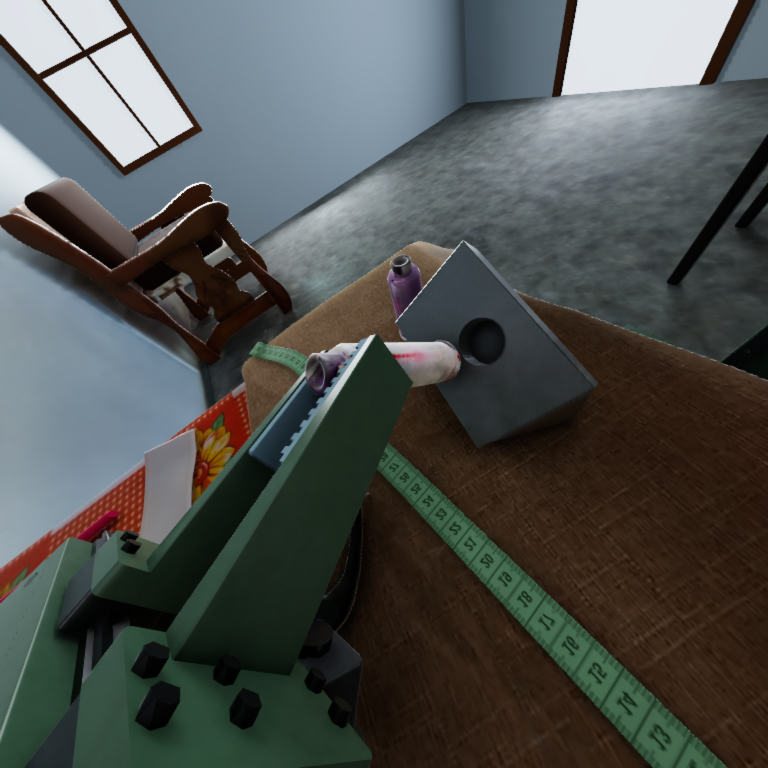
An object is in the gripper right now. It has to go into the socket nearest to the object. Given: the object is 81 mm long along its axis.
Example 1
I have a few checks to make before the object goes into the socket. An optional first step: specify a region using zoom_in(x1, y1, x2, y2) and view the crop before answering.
zoom_in(300, 220, 540, 460)
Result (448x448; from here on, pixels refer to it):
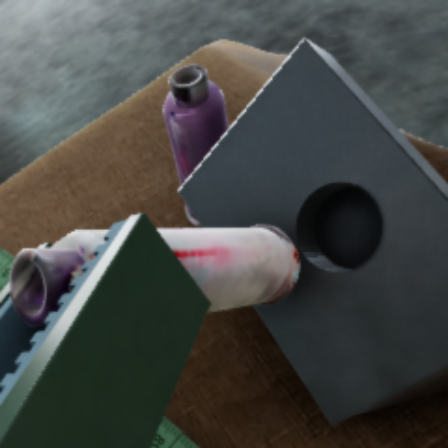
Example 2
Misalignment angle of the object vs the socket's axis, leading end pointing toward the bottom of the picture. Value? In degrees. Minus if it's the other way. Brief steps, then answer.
Leading end at (264, 265)
50 mm back along its center line: (148, 271)
If it were straight, that would be at (147, 275)
The difference has a component of 4.2 px toward the top of the picture
At about 4.49 px/mm, that's 4.2 / 4.49 = 0.9 mm
Its tail end leans asin(0.9 / 50) = 1° that way, so its leading end points toward the bottom of the picture
So: +1
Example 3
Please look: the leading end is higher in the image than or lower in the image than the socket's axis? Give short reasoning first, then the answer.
Leading end at (264, 265), socket at (336, 227)
Gap along the axis ≈ 11.0 mm
Pushed straight in, it lands at (282, 263)
Its miss has a component of 33.4 px toward the bottom of the picture
Scale that way ≈ 3.33 px/mm
Offset = 33.4 / 3.33 = 10.0 mm
So: Lower
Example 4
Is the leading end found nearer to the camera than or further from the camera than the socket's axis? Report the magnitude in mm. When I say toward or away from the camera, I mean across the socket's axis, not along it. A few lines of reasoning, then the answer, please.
Leading end at (264, 265), socket at (336, 227)
Gap along the axis ≈ 11.0 mm
Pushed straight in, it lands at (282, 263)
Its miss has a component of 54.6 px further from the camera
Scale that way ≈ 3.14 px/mm
Offset = 54.6 / 3.14 = 17.4 mm
So: Further, 17.4 mm
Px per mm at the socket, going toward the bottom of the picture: 3.5
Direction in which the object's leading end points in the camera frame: [0.68, -0.09, 0.73]
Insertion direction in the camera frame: [0.68, -0.11, 0.72]
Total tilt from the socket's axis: 1°
